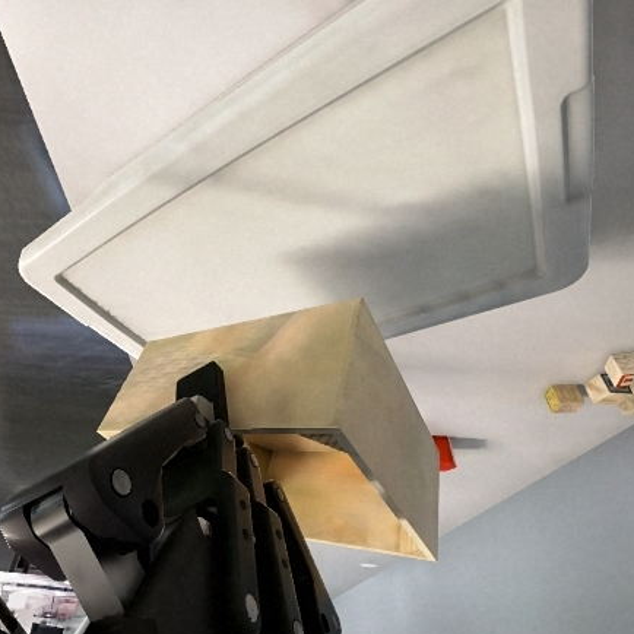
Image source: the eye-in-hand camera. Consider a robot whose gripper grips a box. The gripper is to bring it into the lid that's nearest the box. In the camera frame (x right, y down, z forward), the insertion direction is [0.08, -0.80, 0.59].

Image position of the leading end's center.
[293, 397]

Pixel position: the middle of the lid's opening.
[282, 273]

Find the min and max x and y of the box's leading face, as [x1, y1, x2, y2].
[147, 296, 440, 452]

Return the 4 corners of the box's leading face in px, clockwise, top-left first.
[147, 341], [362, 296], [440, 452], [257, 449]

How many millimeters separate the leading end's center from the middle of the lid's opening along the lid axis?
79.8 mm

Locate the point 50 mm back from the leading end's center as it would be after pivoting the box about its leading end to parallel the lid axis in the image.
[293, 480]

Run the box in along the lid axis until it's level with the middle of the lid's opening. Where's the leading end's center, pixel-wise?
[293, 299]

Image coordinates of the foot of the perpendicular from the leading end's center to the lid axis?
[279, 374]

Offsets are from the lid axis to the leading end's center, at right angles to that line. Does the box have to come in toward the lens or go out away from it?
in

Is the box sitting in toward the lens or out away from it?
out

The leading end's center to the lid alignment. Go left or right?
left

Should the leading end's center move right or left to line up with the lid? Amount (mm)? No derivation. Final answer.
left, 8.1 mm

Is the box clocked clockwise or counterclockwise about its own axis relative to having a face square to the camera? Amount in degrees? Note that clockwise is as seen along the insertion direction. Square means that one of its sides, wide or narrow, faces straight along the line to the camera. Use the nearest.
counterclockwise, 35°

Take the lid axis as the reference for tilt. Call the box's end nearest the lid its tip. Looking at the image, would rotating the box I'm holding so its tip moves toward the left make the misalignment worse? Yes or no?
No

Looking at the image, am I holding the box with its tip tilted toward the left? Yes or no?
No

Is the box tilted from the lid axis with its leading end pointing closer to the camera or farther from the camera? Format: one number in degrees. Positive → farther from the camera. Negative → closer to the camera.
1
